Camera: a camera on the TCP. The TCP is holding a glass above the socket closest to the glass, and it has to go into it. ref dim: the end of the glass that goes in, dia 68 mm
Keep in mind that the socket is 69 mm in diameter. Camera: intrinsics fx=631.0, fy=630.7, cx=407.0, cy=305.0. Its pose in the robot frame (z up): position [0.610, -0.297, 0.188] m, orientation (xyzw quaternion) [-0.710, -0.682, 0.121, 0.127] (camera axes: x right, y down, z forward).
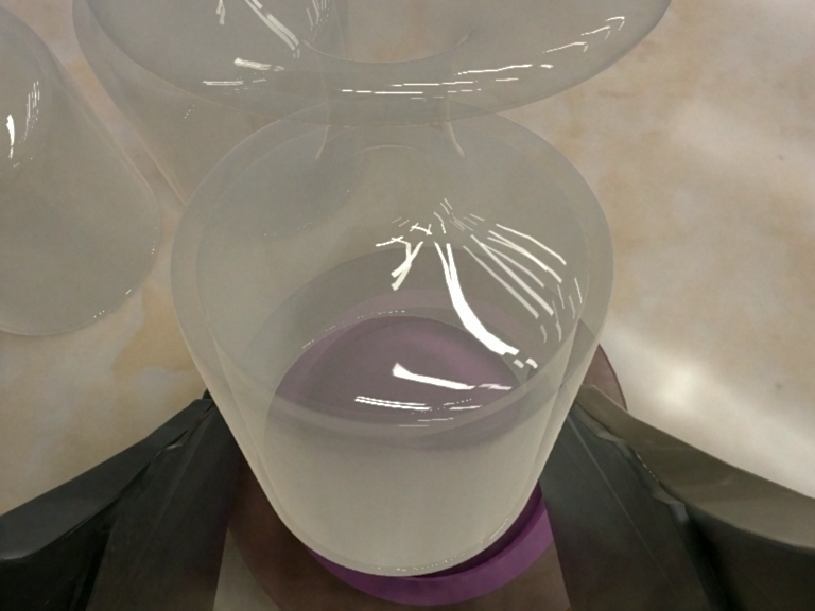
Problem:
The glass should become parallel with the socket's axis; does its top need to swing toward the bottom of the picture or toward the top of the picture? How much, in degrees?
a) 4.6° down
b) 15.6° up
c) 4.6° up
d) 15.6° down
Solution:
d
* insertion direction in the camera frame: [0.00, 0.35, 0.94]
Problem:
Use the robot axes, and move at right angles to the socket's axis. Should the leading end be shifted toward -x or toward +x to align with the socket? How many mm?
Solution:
0 mm
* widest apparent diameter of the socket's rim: 275 px
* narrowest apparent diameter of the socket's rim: 270 px
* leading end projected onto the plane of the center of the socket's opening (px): [399, 433]
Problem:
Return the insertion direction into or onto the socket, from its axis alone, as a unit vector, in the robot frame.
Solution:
[0.00, 0.00, -1.00]
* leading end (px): [399, 426]
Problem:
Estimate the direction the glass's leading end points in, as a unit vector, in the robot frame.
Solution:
[0.27, -0.01, -0.96]
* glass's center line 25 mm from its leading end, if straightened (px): [398, 406]
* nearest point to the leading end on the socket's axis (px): [426, 427]
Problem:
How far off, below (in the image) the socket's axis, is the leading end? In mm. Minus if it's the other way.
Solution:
0
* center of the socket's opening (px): [425, 433]
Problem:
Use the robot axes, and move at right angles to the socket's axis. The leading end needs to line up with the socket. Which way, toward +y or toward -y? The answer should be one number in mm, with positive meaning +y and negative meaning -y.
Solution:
6
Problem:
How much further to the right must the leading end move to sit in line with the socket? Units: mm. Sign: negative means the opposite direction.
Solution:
7
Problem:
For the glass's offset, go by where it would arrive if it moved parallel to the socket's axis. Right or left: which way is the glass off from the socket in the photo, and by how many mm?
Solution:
Left, 7 mm
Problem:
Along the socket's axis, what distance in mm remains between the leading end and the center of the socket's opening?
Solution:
Unclear when looking along the axis: roughly 0 to 17 mm. A side view would settle it.
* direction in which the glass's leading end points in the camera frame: [0.00, 0.59, 0.81]
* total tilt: 15.6°
